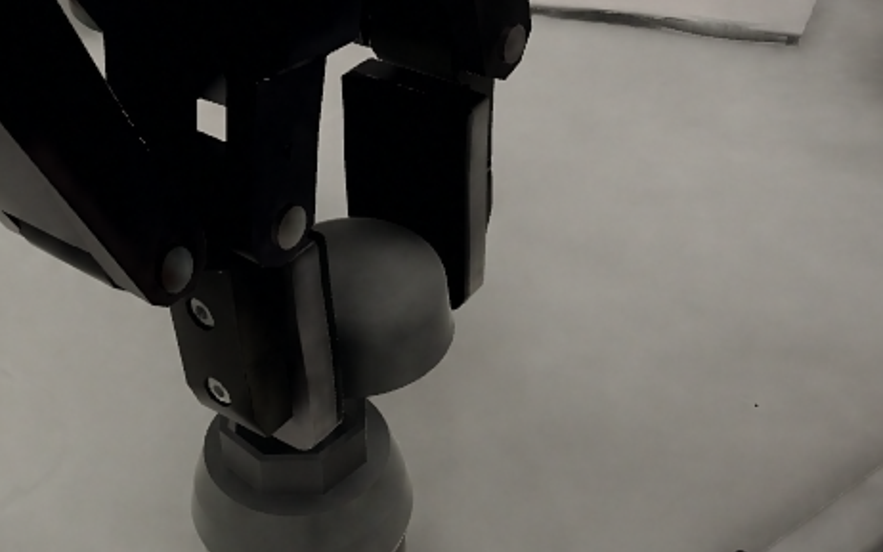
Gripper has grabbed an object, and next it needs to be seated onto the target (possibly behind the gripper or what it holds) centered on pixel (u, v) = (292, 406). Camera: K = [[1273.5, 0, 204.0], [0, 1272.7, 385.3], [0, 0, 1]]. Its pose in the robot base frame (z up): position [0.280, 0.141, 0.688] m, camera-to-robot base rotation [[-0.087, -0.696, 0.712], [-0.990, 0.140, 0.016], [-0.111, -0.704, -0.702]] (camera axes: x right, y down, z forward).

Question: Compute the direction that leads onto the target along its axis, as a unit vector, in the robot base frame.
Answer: [0.00, 0.00, -1.00]
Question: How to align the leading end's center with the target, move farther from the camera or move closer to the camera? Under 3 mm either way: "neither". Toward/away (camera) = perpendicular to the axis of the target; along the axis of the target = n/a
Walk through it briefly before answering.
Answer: Leading end at x=351, y=327, target at x=292, y=406
Gap along the axis ≈ 15.0 mm
Pushed straight on, it lands at x=354, y=395
Its miss has a component of 7.3 px farther from the camera
Scale that way ≈ 4.43 px/mm
Offset = 7.3 / 4.43 = 1.6 mm
Answer: neither
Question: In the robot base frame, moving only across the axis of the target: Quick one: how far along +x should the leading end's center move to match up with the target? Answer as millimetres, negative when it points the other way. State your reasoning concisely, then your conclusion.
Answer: Move right ≈ -10.0 mm, along [-0.11, -0.99, 0.00]
Move farther from the camera ≈ -1.6 mm, along [0.99, -0.11, 0.00]
x: -10.0 × -0.11 + -1.6 × 0.99 = -0.5 mm
Answer: -0.5
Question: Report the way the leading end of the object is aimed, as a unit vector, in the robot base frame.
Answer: [-0.03, -0.03, -1.00]
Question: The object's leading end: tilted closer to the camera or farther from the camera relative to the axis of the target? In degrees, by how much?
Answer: closer, 2°
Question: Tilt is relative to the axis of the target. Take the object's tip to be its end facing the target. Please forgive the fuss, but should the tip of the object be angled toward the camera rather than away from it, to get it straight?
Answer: No
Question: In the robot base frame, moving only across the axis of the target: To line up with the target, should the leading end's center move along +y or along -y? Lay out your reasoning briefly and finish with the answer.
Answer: Move right ≈ -10.0 mm, along [-0.11, -0.99, 0.00]
Move farther from the camera ≈ -1.6 mm, along [0.99, -0.11, 0.00]
y: -10.0 × -0.99 + -1.6 × -0.11 = 10.1 mm
Answer: +y
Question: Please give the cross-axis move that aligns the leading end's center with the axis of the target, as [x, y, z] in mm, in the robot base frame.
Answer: [-0.6, 10.1, 0.0]
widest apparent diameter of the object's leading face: 204 px
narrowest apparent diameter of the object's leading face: 133 px
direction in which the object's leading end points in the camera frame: [0.14, 0.72, 0.68]
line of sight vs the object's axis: 49°
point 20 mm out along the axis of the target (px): x=284, y=315
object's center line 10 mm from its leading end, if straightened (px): x=349, y=278
